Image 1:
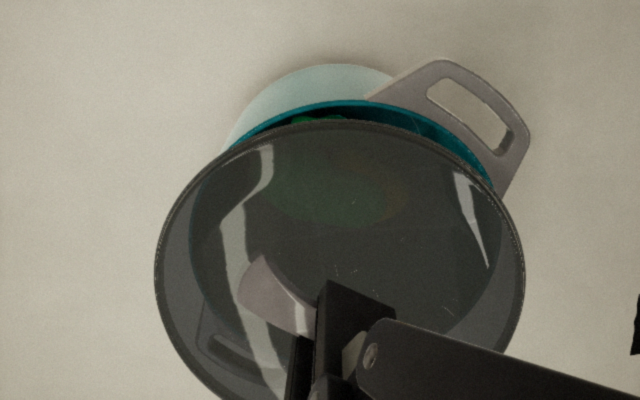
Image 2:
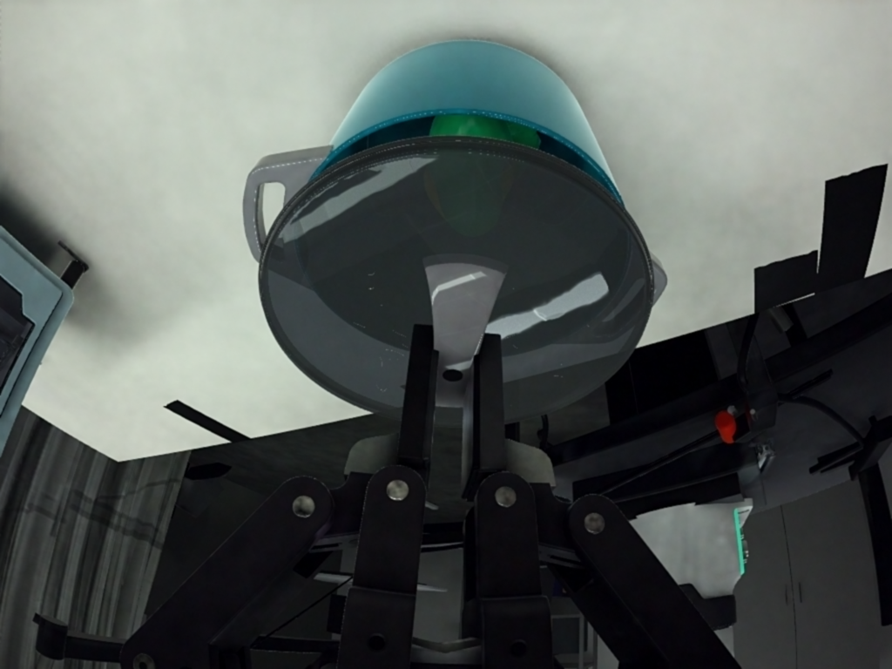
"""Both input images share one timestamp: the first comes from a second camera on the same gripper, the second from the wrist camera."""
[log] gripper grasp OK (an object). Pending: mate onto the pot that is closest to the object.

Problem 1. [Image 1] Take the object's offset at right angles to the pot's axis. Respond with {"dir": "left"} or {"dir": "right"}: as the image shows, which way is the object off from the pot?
{"dir": "left"}

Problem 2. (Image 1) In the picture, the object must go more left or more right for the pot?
More right

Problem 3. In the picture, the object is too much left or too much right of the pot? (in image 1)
Too much left

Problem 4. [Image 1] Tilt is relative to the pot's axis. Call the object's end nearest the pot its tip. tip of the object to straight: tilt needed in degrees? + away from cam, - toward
-3°

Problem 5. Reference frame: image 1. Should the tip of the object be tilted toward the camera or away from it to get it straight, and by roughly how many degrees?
Toward the camera, 3°

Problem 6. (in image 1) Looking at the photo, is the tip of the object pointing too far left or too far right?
It's pointing too far right.

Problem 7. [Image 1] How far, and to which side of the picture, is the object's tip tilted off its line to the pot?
3° to the right

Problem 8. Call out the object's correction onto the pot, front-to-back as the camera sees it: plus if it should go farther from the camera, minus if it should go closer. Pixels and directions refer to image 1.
+2 mm
